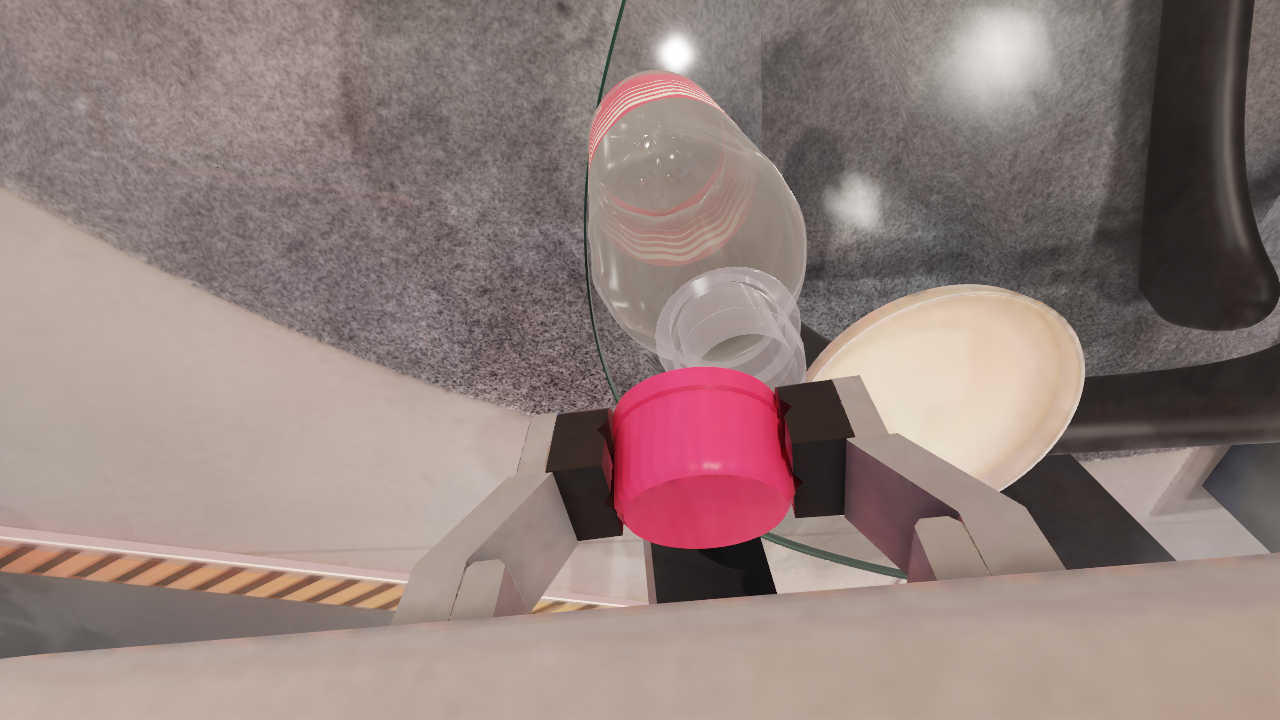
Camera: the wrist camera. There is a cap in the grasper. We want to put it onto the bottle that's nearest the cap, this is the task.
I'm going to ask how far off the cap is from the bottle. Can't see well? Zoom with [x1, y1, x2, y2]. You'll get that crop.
[450, 180, 840, 570]
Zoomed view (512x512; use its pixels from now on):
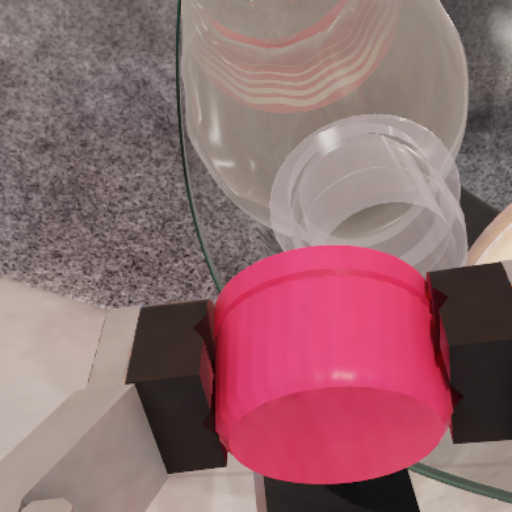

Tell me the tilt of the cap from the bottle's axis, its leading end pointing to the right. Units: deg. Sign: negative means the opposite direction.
+7

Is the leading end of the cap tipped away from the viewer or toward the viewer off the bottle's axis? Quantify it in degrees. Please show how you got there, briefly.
If it were straight, the cap would be seen about 40° from end-on
It's seen about 55° from end-on
Its tail end leans 55 - 40 = 15° away from the viewer, so its leading end points toward the viewer
Answer: Toward, 15°

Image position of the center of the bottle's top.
x=387, y=262

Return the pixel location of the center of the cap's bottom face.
x=322, y=314

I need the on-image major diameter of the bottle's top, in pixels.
168 px

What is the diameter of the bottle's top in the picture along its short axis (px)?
131 px

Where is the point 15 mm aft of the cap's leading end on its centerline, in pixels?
x=331, y=409

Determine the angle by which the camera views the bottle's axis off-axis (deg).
38°

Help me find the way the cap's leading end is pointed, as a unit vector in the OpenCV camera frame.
[-0.02, -0.76, 0.65]

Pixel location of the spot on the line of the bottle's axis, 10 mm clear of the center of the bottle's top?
x=402, y=303

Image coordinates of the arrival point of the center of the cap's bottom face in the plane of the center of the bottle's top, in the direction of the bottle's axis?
x=312, y=273

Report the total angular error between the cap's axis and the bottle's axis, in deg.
16°
